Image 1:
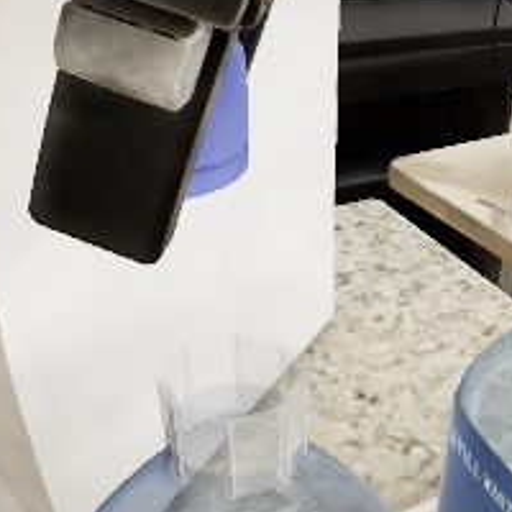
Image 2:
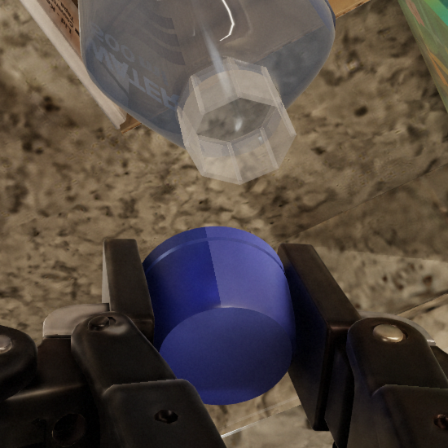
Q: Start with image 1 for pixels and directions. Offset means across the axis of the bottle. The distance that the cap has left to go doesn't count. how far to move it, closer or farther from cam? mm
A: closer, 14.0 mm
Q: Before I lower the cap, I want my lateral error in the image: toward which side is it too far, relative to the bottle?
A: The left.
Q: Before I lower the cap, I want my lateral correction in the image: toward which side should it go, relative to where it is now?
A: The right.
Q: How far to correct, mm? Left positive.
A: -11.3 mm
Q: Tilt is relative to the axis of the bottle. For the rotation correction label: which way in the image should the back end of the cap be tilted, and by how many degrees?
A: Left, 4°
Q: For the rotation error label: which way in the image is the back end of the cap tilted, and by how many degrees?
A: Right, 4°
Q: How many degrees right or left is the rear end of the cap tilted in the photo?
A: 4° right.
